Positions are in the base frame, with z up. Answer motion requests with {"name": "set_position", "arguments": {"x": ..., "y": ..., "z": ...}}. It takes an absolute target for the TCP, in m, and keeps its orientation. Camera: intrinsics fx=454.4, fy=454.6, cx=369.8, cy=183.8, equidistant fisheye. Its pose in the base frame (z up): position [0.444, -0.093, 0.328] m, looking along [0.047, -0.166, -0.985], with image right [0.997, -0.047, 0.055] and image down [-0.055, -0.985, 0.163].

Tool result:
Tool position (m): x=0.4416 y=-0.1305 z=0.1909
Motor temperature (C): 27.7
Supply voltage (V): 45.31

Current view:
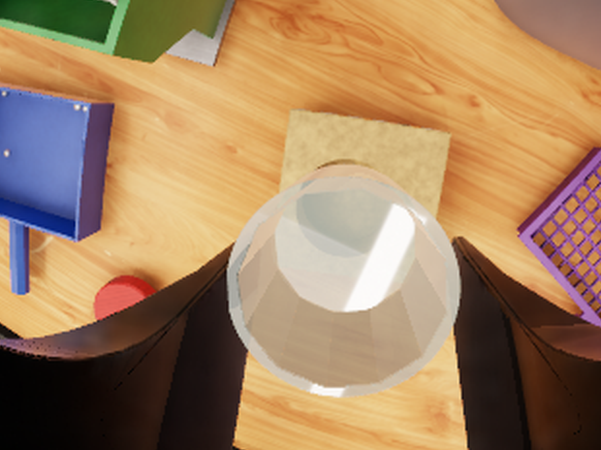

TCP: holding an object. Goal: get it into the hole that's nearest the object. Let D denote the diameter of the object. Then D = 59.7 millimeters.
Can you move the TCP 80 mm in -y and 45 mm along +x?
{"name": "set_position", "arguments": {"x": 0.4866, "y": -0.2105, "z": 0.1909}}

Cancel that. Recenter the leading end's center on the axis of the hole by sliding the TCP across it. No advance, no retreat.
{"name": "set_position", "arguments": {"x": 0.4415, "y": -0.1420, "z": 0.1909}}
